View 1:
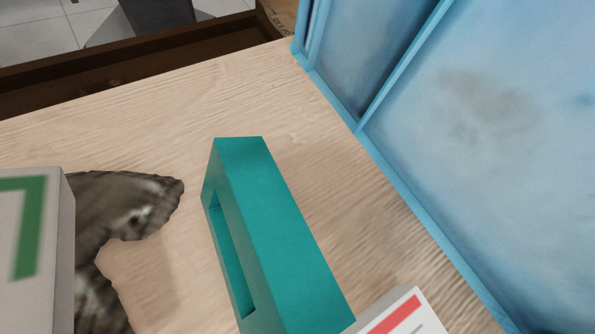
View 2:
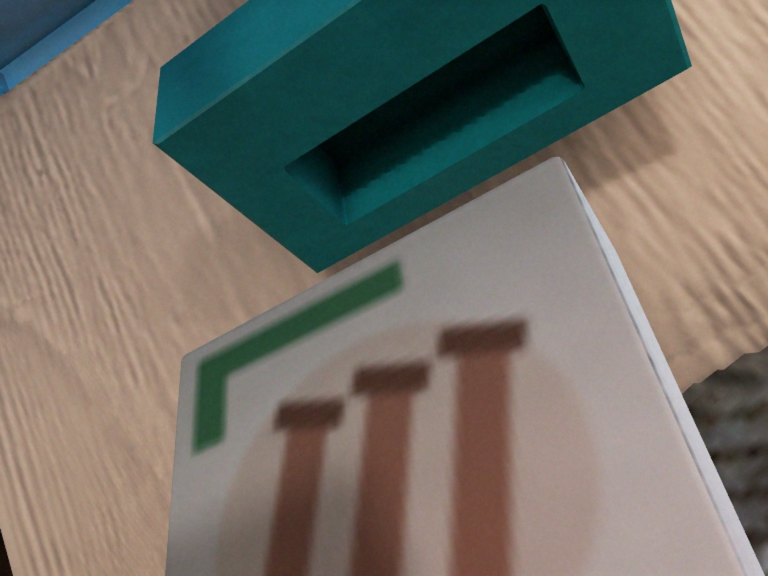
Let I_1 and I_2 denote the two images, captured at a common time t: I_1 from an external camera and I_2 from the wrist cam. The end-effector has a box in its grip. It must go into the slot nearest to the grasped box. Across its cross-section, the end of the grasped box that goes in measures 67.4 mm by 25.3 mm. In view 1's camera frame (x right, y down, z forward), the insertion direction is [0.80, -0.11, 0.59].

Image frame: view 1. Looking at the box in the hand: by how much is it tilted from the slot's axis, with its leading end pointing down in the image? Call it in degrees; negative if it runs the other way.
0.4
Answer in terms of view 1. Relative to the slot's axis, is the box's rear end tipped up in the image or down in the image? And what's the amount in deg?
Up, 0.4 degrees
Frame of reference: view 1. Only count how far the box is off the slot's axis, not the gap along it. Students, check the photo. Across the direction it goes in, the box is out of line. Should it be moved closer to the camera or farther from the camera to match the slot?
Farther
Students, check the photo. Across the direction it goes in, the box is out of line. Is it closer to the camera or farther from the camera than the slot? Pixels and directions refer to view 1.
Closer
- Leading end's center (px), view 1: (67, 259)
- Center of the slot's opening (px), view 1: (227, 250)
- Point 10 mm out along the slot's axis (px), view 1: (209, 256)
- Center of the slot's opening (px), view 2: (431, 128)
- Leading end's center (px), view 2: (391, 303)
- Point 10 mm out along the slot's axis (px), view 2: (439, 157)
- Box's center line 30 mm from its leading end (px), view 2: (423, 483)
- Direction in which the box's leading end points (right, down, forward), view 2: [-0.14, -0.77, 0.62]
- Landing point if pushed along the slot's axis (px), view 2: (348, 80)
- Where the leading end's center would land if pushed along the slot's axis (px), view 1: (232, 218)
